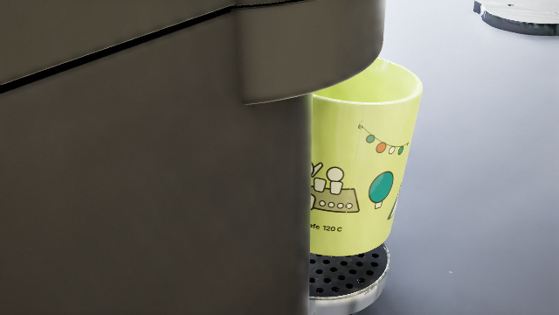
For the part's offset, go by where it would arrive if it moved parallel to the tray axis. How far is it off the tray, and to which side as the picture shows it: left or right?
4.5 mm to the right
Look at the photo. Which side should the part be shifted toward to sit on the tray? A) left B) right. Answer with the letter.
A
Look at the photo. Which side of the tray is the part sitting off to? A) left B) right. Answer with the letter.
B
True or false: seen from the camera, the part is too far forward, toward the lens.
False
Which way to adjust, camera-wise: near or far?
Near.
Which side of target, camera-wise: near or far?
Far.
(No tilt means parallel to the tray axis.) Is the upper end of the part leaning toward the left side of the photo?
No
